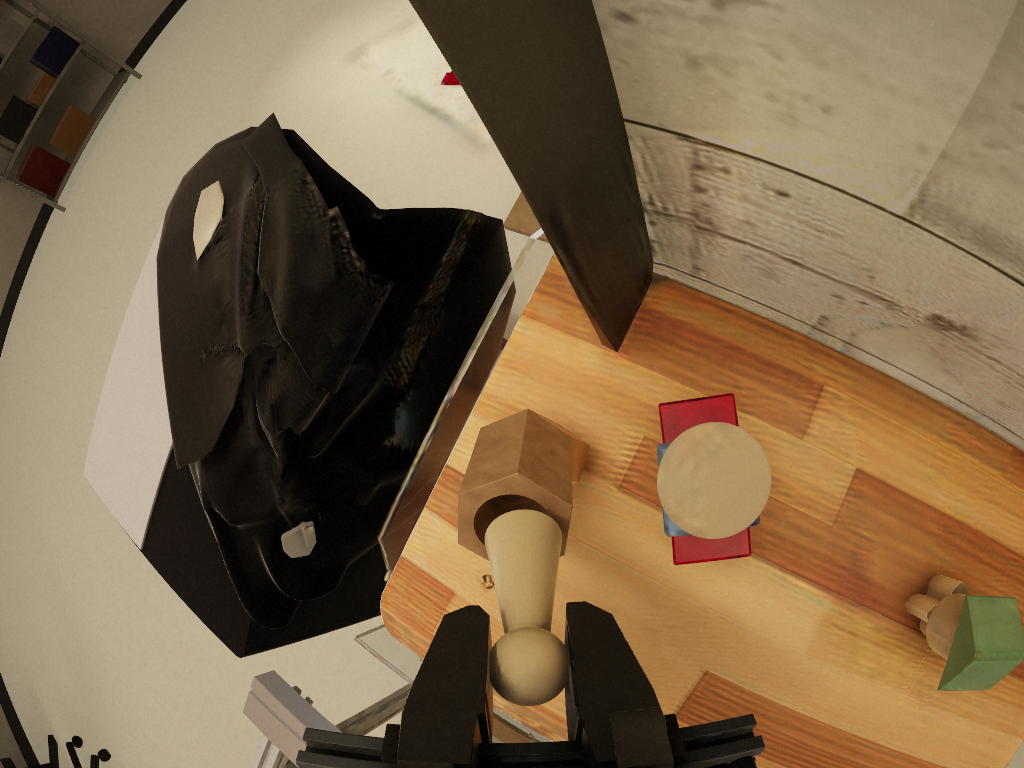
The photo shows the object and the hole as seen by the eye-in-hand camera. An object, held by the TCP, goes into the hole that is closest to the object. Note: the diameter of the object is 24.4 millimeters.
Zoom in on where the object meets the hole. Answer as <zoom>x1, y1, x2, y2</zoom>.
<zoom>290, 380, 670, 760</zoom>
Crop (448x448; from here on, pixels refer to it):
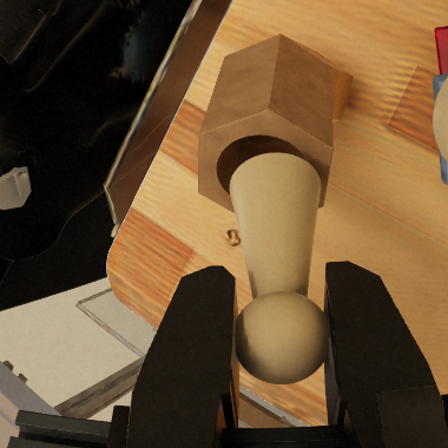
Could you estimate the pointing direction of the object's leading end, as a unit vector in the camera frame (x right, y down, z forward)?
[-0.01, -0.39, 0.92]
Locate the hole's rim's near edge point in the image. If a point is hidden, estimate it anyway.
(267, 135)
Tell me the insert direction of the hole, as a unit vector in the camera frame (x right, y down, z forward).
[0.09, -0.37, 0.93]
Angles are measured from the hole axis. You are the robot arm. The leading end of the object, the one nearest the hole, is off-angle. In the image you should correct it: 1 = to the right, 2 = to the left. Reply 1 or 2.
1
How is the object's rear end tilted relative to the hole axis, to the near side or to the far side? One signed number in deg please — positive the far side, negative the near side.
+1
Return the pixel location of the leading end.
(275, 187)
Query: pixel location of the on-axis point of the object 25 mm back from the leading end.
(278, 255)
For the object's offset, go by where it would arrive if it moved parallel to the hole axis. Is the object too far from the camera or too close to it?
Too close to the camera, by 4.0 mm.
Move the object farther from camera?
Yes
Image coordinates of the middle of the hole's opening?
(262, 173)
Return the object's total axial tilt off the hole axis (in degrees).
6
